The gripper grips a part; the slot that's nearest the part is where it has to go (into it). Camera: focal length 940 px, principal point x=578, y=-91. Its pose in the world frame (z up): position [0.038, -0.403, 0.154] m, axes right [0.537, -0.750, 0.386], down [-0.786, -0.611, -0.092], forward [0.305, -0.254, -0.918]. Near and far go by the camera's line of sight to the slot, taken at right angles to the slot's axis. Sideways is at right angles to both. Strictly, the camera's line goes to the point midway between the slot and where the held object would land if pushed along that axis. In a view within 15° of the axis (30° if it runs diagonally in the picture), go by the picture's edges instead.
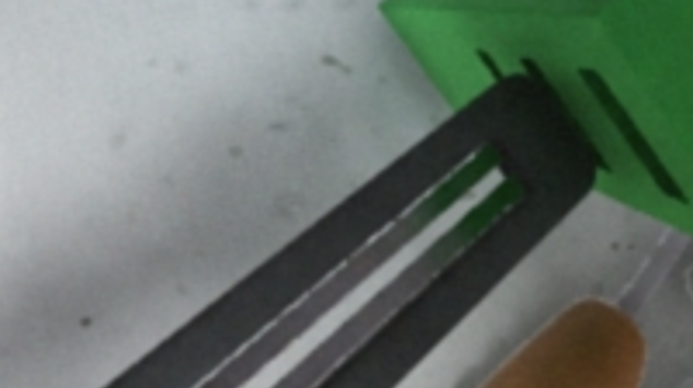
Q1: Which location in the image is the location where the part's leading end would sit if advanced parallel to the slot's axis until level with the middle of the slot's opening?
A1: x=566, y=114

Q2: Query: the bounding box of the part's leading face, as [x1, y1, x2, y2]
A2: [512, 64, 607, 176]

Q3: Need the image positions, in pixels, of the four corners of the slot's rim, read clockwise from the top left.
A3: x=516, y=56, x=533, y=59, x=615, y=175, x=595, y=166

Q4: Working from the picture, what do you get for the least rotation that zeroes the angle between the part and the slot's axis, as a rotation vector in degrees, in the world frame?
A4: [-6, -20, 7]

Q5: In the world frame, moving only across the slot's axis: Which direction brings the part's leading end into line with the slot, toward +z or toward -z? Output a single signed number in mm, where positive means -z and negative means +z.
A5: 0.3

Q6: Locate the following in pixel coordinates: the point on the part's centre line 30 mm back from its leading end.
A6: x=356, y=299

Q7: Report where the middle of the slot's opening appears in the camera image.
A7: x=565, y=115

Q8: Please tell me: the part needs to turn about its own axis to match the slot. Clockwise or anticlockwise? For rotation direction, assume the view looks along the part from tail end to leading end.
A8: clockwise

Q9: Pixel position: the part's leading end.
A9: x=558, y=121

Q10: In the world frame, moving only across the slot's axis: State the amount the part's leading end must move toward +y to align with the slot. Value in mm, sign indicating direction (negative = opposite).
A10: -0.1

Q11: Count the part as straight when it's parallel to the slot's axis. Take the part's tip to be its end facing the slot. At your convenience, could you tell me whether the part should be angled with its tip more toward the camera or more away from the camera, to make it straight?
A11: Toward

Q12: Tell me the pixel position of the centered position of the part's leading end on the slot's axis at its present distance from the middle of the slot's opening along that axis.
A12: x=558, y=121

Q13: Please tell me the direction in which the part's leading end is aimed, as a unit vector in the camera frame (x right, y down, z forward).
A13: [0.61, -0.40, 0.68]

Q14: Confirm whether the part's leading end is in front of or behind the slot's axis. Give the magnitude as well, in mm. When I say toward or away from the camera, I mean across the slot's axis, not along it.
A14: in front, 0.3 mm
